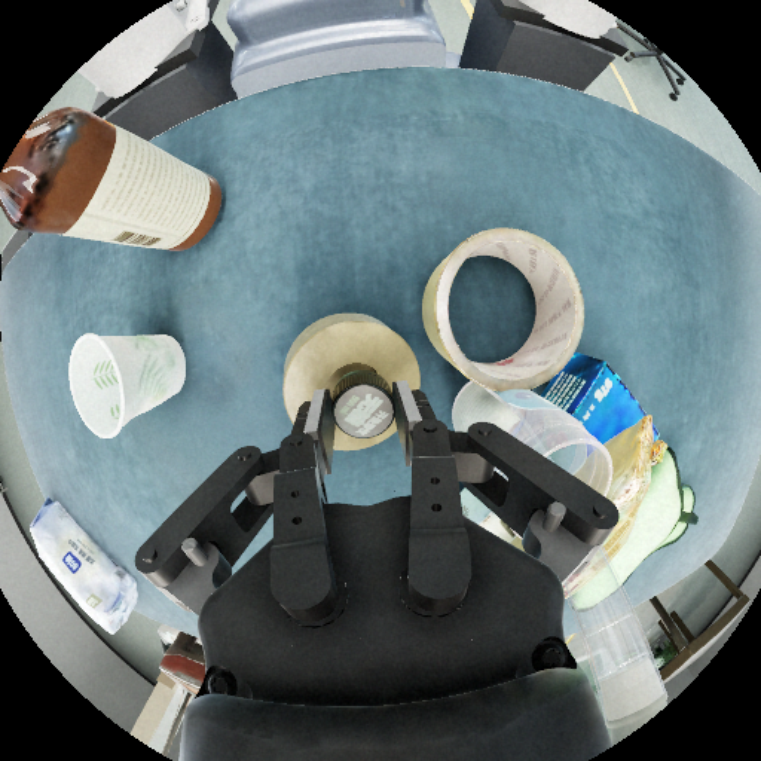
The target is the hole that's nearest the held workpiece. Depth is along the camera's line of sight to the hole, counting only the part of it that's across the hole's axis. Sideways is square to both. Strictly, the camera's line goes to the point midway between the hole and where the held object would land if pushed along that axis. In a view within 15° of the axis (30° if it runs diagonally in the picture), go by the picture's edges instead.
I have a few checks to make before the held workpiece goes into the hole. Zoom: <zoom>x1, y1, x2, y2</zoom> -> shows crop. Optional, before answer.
<zoom>290, 300, 440, 450</zoom>
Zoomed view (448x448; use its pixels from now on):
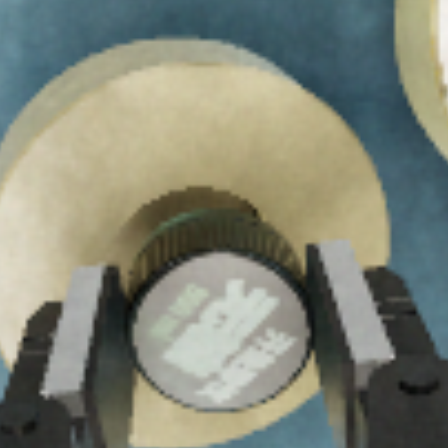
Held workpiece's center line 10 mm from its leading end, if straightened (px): (230, 315)
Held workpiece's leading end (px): (216, 290)
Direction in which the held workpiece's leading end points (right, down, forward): [-0.08, -0.41, 0.91]
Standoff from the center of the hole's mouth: 9 mm
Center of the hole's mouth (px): (194, 273)
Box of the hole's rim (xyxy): [105, 187, 279, 352]
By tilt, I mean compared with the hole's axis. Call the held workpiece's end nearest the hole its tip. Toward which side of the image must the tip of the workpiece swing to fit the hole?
Left
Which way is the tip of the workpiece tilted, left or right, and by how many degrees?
Right, 12 degrees
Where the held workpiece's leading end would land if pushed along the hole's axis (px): (205, 270)
